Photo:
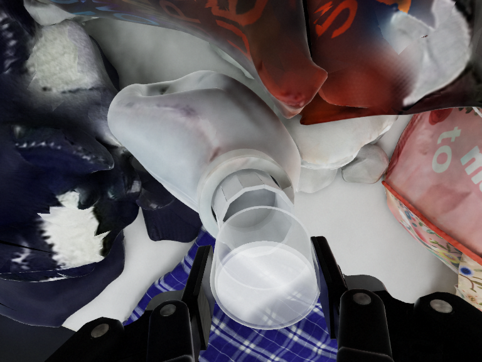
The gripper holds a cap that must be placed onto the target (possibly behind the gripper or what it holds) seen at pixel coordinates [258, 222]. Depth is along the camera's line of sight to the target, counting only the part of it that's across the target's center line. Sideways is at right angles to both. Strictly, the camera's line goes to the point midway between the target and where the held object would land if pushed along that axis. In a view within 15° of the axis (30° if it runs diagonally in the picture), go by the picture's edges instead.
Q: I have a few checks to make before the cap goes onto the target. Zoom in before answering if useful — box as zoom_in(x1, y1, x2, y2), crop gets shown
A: zoom_in(190, 160, 360, 330)
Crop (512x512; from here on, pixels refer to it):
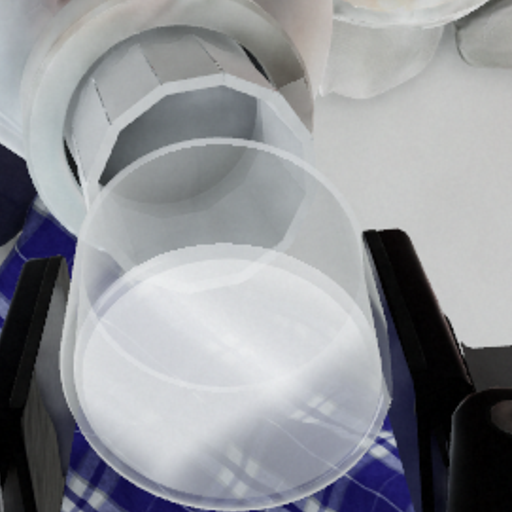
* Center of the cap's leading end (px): [220, 271]
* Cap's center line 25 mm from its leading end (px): [224, 378]
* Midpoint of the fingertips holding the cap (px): [221, 295]
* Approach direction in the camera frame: [-0.18, -0.29, 0.94]
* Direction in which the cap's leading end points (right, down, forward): [0.05, -0.33, 0.94]
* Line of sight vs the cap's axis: 33°
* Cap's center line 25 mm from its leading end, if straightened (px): [269, 370]
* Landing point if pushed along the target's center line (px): [202, 235]
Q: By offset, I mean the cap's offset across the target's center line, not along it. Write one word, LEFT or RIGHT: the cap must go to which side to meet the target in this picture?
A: RIGHT
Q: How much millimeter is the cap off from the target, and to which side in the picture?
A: 4 mm to the left
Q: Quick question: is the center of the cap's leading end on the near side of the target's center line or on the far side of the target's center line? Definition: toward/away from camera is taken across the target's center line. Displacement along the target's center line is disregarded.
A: Far side
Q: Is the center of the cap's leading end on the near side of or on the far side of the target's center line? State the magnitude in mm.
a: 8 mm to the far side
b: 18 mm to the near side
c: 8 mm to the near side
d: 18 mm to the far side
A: a
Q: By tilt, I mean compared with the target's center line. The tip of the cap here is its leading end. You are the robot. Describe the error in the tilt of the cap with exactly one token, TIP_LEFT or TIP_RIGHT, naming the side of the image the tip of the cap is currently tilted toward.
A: TIP_RIGHT
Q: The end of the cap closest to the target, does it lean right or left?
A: It leans right.
